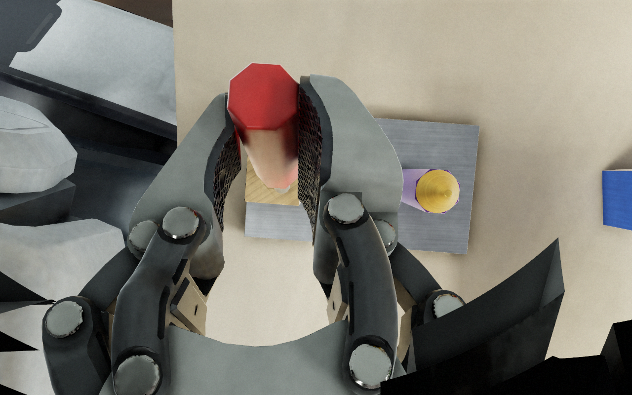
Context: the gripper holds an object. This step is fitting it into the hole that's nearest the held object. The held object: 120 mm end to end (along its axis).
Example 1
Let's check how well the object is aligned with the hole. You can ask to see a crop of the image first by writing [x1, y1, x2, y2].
[220, 140, 320, 240]
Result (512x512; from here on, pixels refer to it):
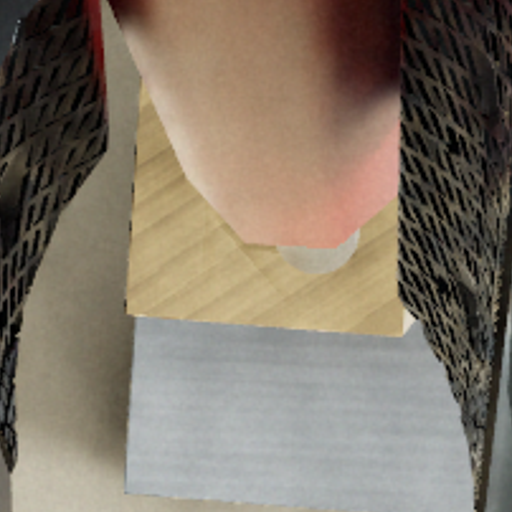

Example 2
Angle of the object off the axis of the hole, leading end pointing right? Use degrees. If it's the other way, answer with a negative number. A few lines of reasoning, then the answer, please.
Leading end at (317, 233)
50 mm back along its center line: (292, 114)
If it were straight, that would be at (251, 257)
The difference has a component of 39.9 px right
At about 12.56 px/mm, that's 39.9 / 12.56 = 3.2 mm
Its tail end leans asin(3.2 / 50) = 4° that way, so its leading end points left
Answer: -4

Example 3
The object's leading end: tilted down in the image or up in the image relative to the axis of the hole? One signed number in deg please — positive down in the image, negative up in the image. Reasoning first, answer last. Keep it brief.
Leading end at (317, 233)
50 mm back along its center line: (292, 114)
If it were straight, that would be at (251, 257)
The difference has a component of 142.8 px up in the image
At about 12.61 px/mm, that's 142.8 / 12.61 = 11.3 mm
Its tail end leans asin(11.3 / 50) = 13° that way, so its leading end points down in the image
Answer: 13

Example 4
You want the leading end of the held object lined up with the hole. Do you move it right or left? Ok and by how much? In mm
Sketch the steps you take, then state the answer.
Leading end at (317, 233), hole at (273, 186)
Gap along the axis ≈ 11.8 mm
Pushed straight in, it lands at (328, 229)
Its miss has a component of 55.2 px right
Scale that way ≈ 9.36 px/mm
Offset = 55.2 / 9.36 = 5.9 mm
Answer: left, 5.9 mm

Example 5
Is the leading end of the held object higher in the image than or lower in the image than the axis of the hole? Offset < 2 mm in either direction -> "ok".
lower

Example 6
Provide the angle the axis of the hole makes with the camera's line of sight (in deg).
7 deg

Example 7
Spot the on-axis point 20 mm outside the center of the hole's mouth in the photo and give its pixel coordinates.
(247, 189)

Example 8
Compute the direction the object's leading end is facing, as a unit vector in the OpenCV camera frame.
[-0.04, 0.16, 0.99]

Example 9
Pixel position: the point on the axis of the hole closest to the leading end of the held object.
(258, 188)
